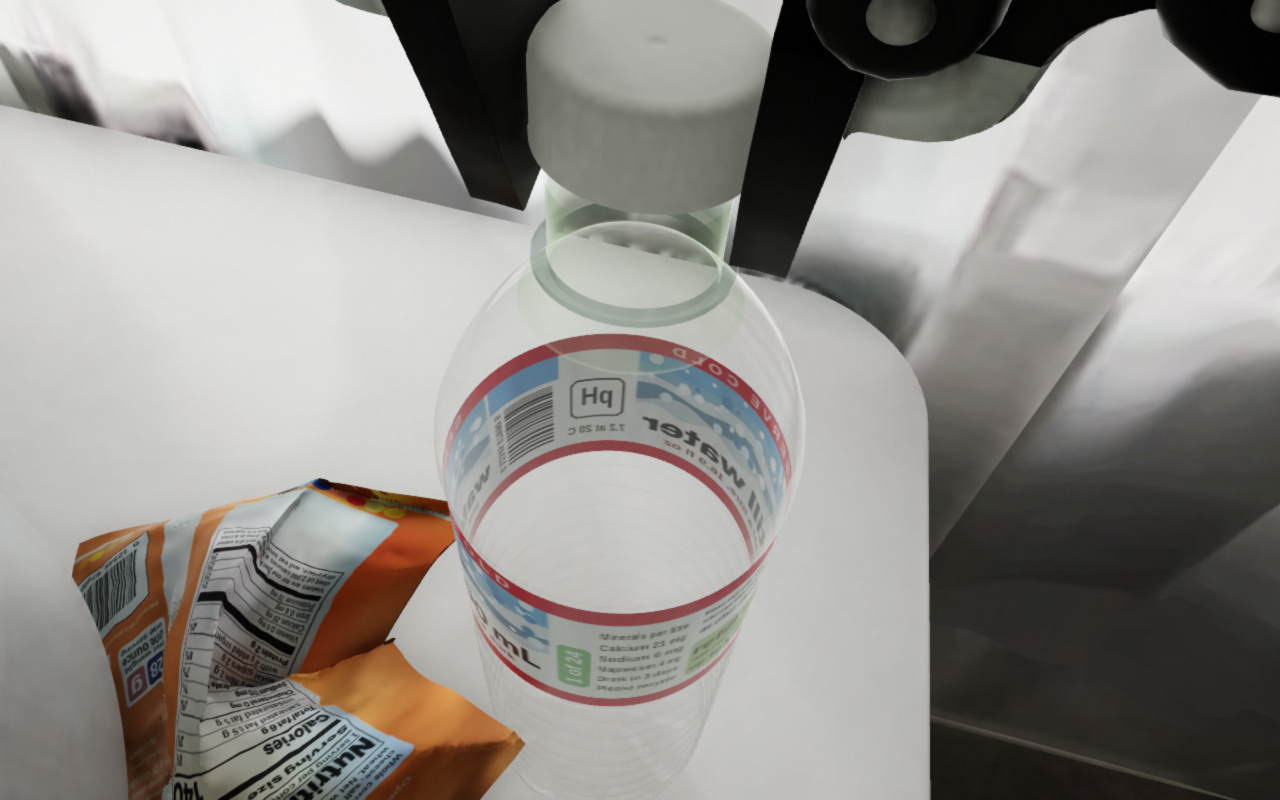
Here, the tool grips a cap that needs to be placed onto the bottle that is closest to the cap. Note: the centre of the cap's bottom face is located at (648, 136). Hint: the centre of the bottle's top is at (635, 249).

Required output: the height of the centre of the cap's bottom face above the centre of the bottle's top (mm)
18 mm

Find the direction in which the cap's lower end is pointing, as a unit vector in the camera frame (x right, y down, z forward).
[-0.08, 0.59, 0.80]

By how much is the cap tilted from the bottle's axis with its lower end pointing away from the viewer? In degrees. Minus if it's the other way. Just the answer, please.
6

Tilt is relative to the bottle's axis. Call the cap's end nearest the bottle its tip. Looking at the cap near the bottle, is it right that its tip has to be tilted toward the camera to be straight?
Yes

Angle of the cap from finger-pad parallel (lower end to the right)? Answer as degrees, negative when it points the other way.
0

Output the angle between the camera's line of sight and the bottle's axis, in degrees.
54 degrees

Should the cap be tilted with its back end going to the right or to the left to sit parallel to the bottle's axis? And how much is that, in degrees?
0 degrees

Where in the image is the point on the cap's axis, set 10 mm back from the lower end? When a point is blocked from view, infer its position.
(656, 52)

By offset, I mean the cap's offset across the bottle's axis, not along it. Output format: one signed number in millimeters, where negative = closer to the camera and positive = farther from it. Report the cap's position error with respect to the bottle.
-2

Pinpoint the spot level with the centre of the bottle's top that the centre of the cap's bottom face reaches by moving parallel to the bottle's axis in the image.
(637, 260)

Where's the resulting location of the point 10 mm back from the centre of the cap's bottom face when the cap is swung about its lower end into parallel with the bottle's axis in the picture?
(656, 47)
